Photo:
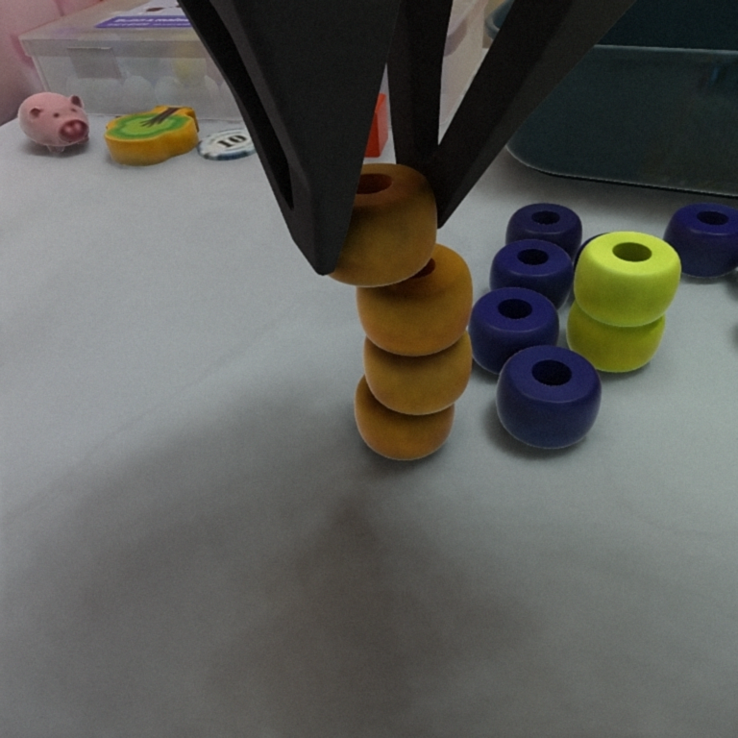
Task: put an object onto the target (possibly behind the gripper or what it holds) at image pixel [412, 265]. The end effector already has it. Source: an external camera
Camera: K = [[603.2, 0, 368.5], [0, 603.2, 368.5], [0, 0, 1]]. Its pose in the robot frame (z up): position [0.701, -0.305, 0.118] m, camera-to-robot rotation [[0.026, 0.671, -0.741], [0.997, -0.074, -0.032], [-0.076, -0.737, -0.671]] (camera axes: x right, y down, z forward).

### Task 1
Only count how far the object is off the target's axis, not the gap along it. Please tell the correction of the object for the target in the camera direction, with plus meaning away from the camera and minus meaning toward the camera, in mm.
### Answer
+2.7 mm

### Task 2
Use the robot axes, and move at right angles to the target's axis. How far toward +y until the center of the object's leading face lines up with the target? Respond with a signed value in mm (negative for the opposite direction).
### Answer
8.8

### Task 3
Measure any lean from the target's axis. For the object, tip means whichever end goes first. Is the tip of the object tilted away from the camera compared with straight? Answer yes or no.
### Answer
no

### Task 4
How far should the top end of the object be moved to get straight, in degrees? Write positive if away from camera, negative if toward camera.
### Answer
-3°

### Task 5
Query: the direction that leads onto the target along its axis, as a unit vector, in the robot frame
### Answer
[0.00, 0.00, -1.00]

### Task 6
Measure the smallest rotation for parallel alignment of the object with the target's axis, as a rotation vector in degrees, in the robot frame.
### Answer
[-1, 3, 0]

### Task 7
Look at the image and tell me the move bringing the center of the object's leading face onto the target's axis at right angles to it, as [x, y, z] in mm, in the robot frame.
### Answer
[-2.5, 8.8, 0.0]

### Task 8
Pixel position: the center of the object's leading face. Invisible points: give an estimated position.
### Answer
(375, 260)

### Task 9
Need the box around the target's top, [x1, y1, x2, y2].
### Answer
[360, 238, 465, 296]

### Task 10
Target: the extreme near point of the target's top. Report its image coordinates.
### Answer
(415, 296)

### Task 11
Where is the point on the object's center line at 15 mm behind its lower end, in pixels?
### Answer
(369, 198)

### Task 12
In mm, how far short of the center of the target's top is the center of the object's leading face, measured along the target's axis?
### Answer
3.7 mm

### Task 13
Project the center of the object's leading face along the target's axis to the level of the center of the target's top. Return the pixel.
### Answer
(376, 274)

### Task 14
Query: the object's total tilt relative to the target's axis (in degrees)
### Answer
3°
